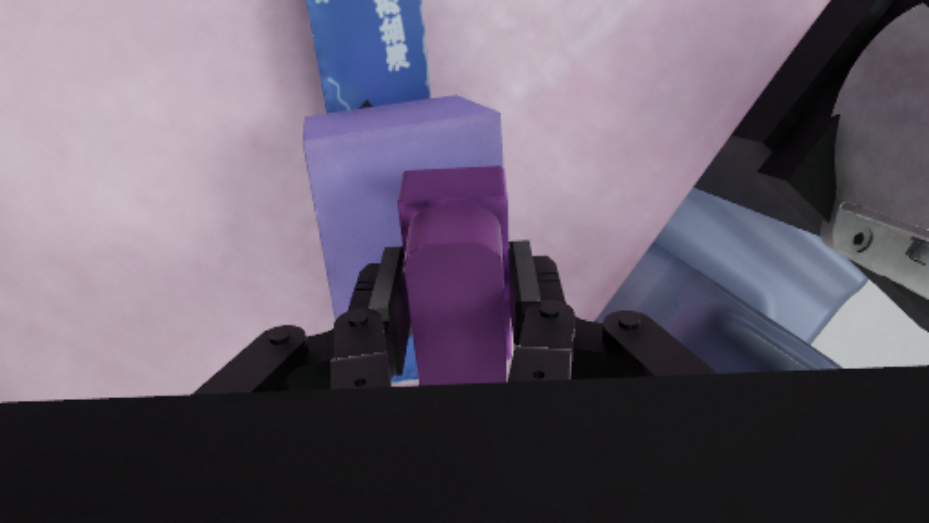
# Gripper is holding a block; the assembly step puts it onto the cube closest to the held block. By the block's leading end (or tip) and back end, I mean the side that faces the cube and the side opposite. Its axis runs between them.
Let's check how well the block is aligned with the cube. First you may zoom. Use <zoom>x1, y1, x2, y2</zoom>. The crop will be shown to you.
<zoom>240, 0, 710, 470</zoom>
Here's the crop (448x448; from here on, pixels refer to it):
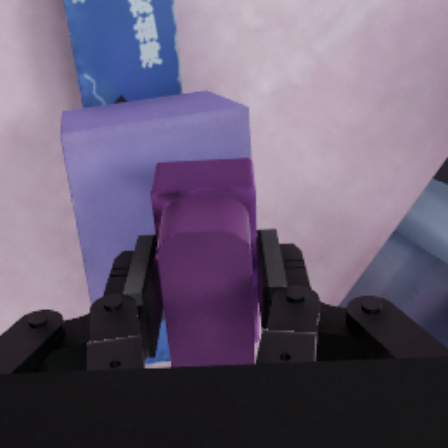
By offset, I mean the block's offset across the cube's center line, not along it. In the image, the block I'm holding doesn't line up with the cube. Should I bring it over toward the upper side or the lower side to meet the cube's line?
upper
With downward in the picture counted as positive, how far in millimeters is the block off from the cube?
+3.6 mm
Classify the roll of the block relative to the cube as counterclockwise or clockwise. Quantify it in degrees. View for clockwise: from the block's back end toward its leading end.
1° clockwise
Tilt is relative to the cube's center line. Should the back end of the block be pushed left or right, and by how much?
Right, 13°
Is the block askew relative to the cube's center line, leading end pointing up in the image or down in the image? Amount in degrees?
16° up
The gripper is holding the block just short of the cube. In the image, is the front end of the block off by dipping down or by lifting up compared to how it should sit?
up
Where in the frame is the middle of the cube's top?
(168, 210)
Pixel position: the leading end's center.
(209, 241)
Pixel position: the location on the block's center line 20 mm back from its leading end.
(209, 277)
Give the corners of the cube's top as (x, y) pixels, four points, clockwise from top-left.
(58, 131), (249, 105), (262, 278), (91, 310)
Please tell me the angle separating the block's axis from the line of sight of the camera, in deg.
34
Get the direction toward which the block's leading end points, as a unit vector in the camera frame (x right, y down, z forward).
[0.01, -0.58, 0.82]
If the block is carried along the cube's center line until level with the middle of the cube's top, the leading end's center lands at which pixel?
(192, 217)
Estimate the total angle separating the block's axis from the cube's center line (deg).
21
